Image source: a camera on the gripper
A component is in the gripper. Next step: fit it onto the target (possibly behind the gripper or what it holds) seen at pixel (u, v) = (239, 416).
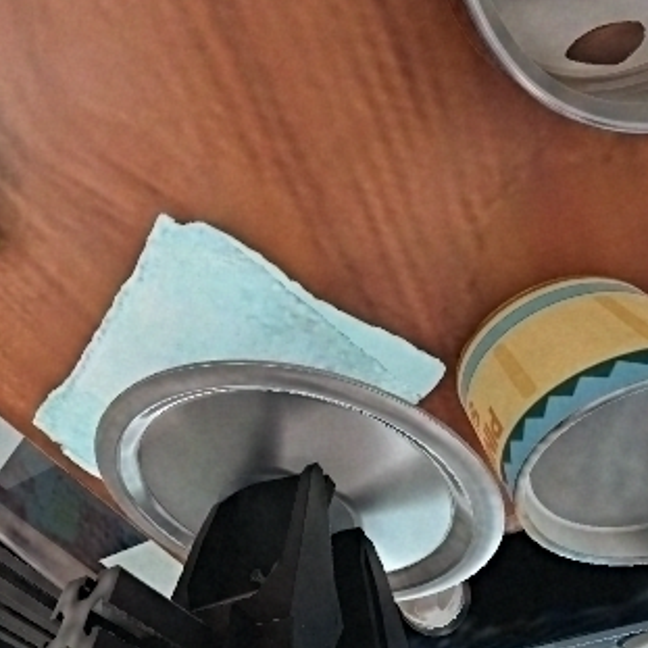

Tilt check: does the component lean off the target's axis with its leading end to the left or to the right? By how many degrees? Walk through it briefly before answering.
Leading end at [287, 500]
10 mm back along its center line: [279, 537]
If it were straight, that would be at [287, 535]
The difference has a component of 7.2 px to the left
At about 4.15 px/mm, that's 7.2 / 4.15 = 1.7 mm
Its tail end leans asin(1.7 / 10) = 10° that way, so its leading end points to the right
=> right, 10°
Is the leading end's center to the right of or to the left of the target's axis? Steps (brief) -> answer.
Leading end at [287, 500], target at [239, 416]
Gap along the axis ≈ 45.4 mm
Pushed straight on, it lands at [289, 392]
Its miss has a component of 47.9 px to the right
Scale that way ≈ 2.85 px/mm
Offset = 47.9 / 2.85 = 16.8 mm
=> right
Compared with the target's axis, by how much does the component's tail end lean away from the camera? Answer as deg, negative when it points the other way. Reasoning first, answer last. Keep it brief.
Leading end at [287, 500]
10 mm back along its center line: [279, 537]
If it were straight, that would be at [287, 535]
The difference has a component of 3.9 px further from the camera
At about 2.59 px/mm, that's 3.9 / 2.59 = 1.5 mm
Its tail end leans asin(1.5 / 10) = 9° that way, so its leading end points nearer to the camera
=> 9
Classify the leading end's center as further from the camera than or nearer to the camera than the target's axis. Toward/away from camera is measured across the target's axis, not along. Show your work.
Leading end at [287, 500], target at [239, 416]
Gap along the axis ≈ 45.4 mm
Pushed straight on, it lands at [289, 392]
Its miss has a component of 28.6 px nearer to the camera
Scale that way ≈ 2.21 px/mm
Offset = 28.6 / 2.21 = 12.9 mm
=> nearer
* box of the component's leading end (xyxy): [131, 379, 463, 579]
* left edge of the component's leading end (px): [131, 463]
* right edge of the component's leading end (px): [454, 540]
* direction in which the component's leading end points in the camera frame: [0.20, -0.63, 0.75]
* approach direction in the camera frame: [0.01, -0.54, 0.84]
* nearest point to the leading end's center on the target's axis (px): [221, 527]
